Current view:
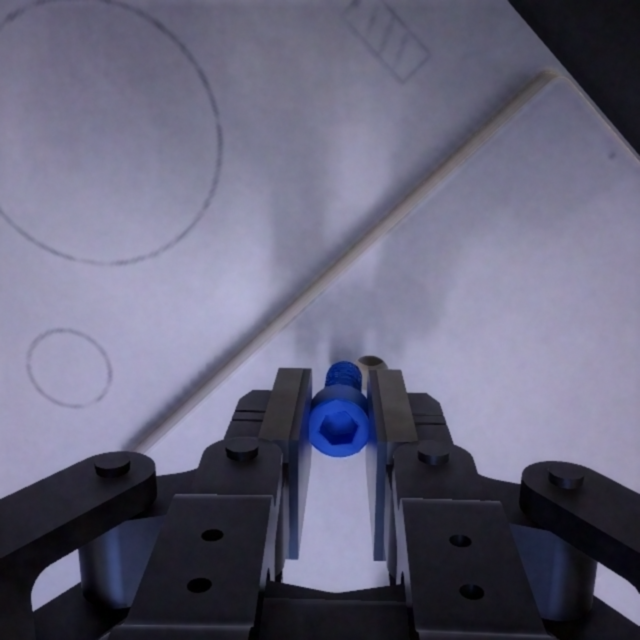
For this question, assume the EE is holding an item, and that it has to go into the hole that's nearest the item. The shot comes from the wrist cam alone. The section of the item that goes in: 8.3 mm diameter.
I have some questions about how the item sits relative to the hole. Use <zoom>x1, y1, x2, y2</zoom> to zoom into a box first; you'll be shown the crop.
<zoom>290, 320, 430, 460</zoom>
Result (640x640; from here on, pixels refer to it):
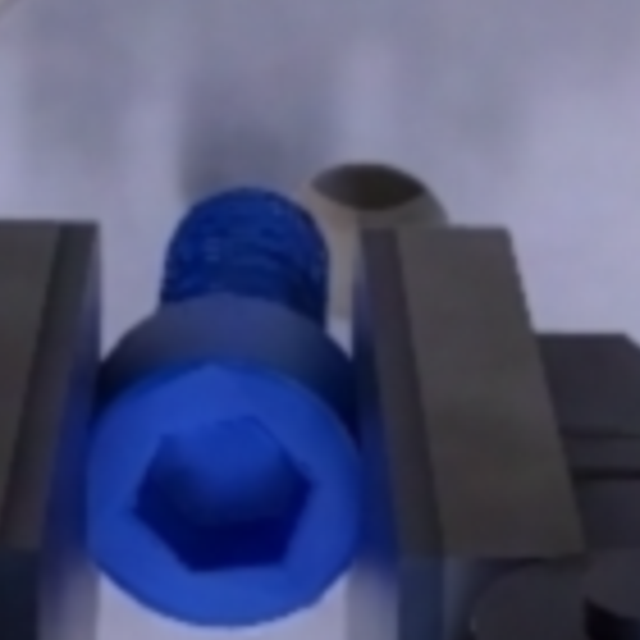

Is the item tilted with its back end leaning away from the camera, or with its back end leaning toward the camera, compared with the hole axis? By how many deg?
toward, 4°

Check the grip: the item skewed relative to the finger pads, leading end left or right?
right
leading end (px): [248, 261]
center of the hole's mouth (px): [364, 244]
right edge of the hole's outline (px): [451, 252]
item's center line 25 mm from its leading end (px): [222, 468]
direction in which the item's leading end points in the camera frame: [0.08, -0.29, 0.95]
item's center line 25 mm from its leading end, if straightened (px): [217, 505]
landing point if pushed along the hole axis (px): [252, 223]
